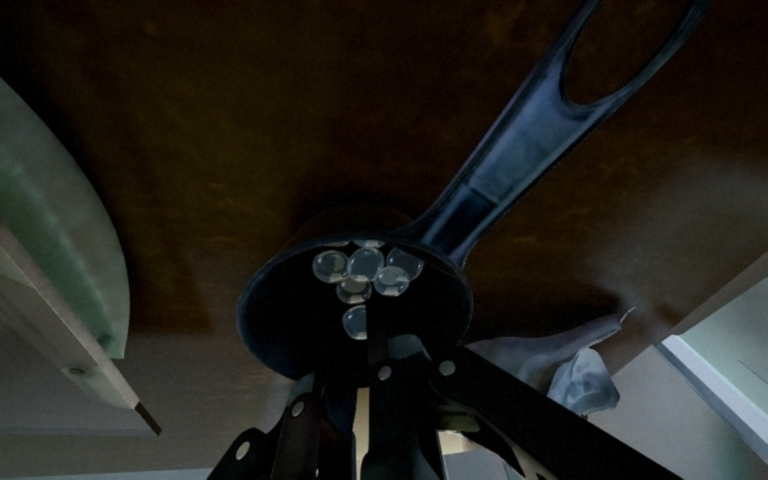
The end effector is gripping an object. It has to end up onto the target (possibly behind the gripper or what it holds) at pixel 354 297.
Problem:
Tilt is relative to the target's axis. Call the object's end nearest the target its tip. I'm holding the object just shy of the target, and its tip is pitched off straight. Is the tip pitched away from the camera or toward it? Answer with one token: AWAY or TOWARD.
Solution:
AWAY
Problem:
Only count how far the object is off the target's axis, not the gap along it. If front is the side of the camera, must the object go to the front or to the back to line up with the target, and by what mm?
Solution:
To the front, 2.3 mm.
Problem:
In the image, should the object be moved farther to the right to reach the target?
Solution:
No
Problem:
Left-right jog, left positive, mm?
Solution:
4.3 mm
